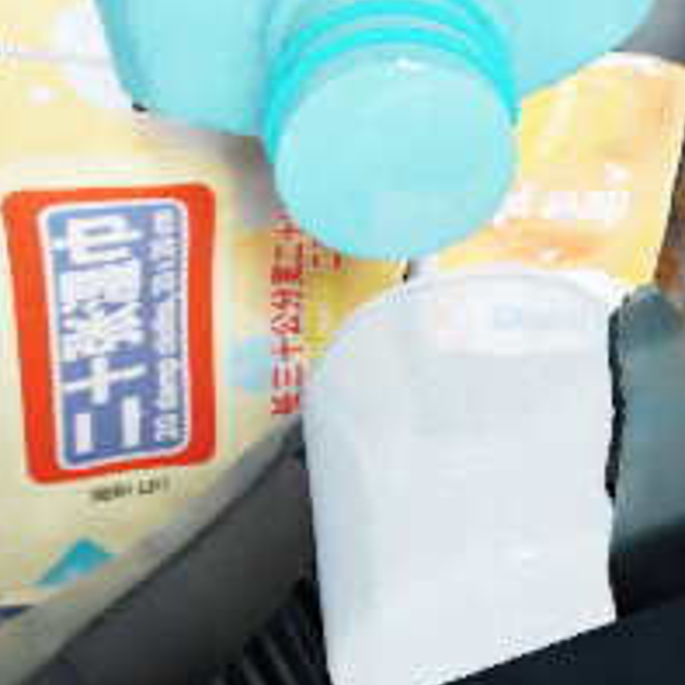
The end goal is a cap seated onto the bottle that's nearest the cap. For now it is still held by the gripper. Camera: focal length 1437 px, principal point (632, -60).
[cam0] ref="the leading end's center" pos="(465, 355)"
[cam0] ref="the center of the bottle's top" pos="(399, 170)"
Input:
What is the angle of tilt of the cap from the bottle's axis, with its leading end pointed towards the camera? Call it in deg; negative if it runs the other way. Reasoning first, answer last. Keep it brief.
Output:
If it were straight, the cap would be seen about 43° from end-on
It's seen about 55° from end-on
Its rear end leans 55 - 43 = 12° away from the camera, so its leading end points towards the camera
Answer: 12
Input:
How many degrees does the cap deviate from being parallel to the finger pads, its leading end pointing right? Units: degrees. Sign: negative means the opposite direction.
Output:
0
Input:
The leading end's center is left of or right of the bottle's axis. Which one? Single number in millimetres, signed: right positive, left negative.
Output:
4.9
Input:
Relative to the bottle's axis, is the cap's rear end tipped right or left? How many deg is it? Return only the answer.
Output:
right, 2 degrees
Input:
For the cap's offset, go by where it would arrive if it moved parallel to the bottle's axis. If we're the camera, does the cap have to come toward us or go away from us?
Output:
toward us
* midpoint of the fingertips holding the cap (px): (485, 407)
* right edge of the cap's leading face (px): (604, 328)
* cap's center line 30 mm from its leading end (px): (515, 633)
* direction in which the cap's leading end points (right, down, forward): [-0.24, -0.62, 0.75]
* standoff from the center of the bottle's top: 13.6 mm
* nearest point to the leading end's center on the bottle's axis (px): (405, 249)
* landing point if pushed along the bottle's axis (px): (454, 272)
